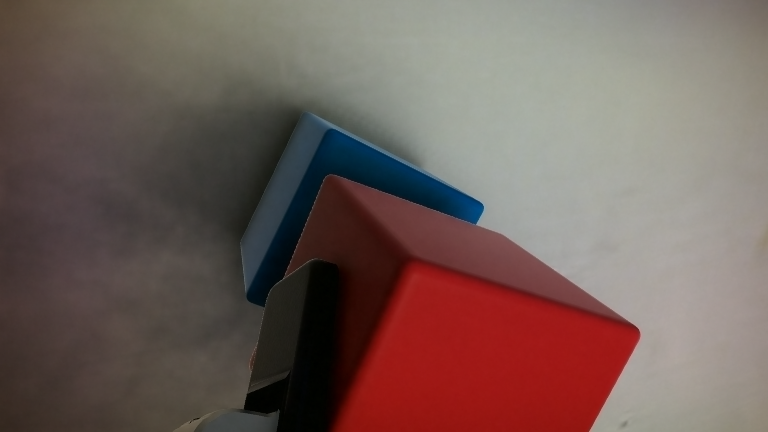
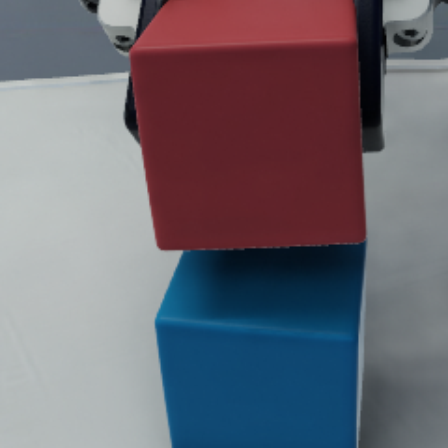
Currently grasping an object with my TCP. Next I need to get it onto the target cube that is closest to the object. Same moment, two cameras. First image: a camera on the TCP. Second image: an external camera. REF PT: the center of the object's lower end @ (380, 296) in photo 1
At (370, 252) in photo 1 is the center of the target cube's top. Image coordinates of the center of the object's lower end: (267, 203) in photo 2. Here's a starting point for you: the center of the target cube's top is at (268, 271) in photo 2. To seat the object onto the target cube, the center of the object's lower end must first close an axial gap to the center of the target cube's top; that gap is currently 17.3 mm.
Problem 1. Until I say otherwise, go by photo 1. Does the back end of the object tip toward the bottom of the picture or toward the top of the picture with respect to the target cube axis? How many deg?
down, 4 deg

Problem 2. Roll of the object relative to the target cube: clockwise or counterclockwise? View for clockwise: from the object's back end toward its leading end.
counterclockwise

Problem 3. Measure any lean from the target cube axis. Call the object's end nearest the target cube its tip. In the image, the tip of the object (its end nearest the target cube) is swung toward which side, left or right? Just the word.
left

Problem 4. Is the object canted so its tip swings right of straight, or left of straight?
Left

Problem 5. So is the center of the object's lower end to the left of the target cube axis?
yes

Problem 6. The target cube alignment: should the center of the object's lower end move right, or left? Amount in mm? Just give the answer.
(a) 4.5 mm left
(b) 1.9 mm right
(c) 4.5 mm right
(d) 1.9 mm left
b

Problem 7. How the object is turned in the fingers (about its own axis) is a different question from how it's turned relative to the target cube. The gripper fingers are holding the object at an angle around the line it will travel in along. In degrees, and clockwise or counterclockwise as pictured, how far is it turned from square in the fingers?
5 degrees, counterclockwise

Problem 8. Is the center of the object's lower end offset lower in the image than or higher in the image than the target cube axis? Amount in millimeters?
lower, 5.1 mm

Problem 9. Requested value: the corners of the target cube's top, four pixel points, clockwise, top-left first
(330, 126), (488, 207), (405, 361), (243, 302)

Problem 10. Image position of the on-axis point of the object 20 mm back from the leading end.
(411, 339)

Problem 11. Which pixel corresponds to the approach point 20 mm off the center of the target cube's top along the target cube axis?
(391, 280)

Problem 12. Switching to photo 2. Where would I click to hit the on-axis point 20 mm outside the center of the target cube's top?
(266, 204)

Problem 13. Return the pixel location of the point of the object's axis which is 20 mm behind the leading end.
(260, 130)

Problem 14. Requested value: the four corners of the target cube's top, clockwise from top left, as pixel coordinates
(196, 216), (368, 230), (358, 337), (151, 319)

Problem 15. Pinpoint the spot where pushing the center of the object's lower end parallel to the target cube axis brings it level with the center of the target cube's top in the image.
(268, 260)

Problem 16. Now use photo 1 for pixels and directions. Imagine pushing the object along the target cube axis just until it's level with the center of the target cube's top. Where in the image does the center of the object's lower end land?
(363, 271)
